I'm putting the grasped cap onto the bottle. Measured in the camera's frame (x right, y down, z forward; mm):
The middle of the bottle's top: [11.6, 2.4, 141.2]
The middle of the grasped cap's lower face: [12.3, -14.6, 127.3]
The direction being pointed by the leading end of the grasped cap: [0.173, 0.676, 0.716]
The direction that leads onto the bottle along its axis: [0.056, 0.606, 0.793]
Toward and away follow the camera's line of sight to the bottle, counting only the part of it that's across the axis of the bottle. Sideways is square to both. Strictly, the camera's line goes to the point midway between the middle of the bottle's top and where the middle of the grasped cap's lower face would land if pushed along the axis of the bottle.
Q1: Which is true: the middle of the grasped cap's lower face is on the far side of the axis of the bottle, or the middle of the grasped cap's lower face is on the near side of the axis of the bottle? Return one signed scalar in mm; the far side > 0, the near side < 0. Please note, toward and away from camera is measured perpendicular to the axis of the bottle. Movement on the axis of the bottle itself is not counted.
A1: 5.2

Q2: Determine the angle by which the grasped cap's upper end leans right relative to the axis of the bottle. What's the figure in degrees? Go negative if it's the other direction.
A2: -7

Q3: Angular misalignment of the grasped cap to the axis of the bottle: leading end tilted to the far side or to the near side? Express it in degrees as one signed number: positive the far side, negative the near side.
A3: -5

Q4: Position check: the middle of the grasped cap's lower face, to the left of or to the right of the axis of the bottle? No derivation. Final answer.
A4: right
